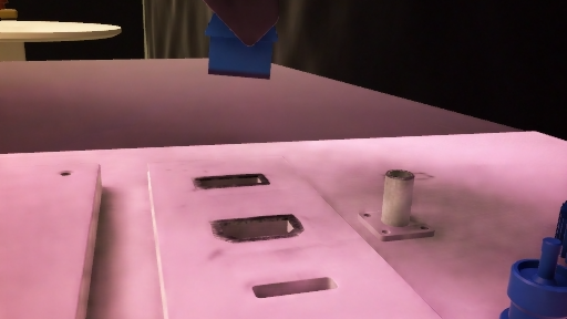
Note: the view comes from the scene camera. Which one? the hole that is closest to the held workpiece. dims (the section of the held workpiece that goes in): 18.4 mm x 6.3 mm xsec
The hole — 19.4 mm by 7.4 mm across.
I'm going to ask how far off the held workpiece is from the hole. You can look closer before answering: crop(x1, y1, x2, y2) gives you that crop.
crop(100, 10, 320, 230)
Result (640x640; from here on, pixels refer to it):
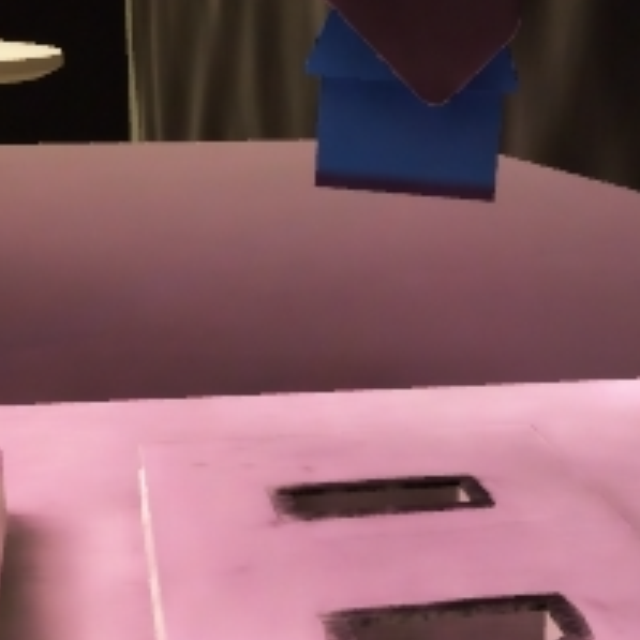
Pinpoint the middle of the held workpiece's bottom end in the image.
(405, 190)
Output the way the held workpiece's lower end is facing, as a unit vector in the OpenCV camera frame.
[-0.09, 0.96, 0.26]
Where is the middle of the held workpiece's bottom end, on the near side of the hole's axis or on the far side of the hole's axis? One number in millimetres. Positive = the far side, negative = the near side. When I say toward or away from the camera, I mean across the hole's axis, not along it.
+1.4
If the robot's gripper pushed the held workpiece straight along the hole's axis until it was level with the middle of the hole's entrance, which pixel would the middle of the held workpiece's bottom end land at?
(403, 491)
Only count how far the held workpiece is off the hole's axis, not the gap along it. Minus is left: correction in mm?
-2.3 mm
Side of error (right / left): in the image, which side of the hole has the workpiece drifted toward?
Right
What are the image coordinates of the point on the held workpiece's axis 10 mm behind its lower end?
(412, 93)
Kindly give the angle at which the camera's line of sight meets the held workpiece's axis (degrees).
84
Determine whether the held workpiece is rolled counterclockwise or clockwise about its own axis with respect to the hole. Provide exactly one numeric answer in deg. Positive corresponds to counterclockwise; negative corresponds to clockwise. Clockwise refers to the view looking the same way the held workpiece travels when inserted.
-13
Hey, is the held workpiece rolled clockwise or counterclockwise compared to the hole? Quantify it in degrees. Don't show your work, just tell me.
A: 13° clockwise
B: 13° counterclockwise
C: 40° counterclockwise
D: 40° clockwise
A
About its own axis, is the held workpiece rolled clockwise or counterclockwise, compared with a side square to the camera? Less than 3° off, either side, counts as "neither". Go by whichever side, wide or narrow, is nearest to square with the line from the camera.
neither
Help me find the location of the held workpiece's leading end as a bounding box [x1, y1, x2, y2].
[314, 180, 494, 201]
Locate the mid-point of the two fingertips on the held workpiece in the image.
(479, 61)
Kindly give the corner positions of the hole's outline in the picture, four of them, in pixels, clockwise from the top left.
(289, 490), (460, 480), (476, 501), (298, 512)
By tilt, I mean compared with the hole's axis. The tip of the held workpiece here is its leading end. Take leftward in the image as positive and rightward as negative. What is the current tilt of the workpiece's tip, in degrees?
3°
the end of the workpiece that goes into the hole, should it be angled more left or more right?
right
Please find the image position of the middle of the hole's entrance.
(382, 495)
